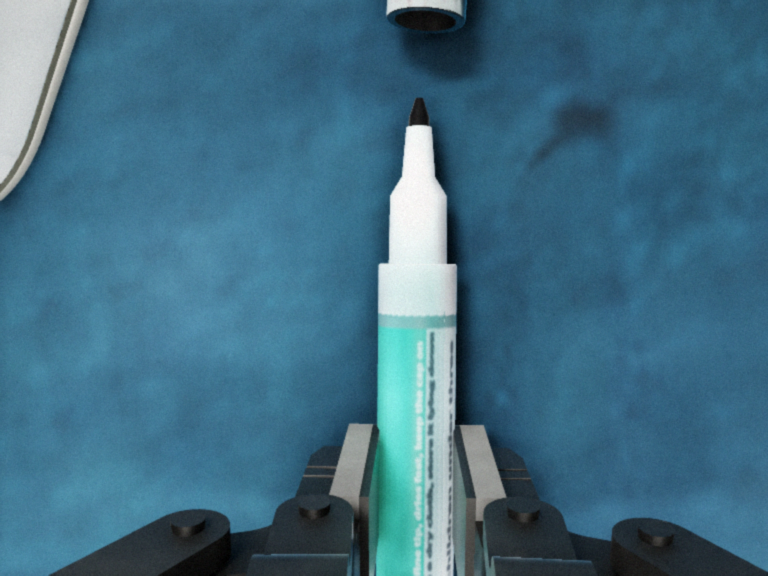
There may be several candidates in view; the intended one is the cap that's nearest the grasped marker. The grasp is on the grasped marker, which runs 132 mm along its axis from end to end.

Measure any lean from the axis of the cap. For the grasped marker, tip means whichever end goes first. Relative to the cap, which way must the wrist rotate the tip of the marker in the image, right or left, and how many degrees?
Right, 4 degrees
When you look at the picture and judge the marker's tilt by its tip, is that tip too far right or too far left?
The tip is too far left.
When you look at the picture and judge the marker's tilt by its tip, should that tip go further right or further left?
The tip should go further right.
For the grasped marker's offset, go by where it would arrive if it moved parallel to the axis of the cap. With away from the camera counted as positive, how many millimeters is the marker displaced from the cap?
2.0 mm
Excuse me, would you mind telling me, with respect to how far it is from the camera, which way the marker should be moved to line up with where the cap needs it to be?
Nearer the camera
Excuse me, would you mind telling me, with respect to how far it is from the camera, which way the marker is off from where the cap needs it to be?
Too far from the camera
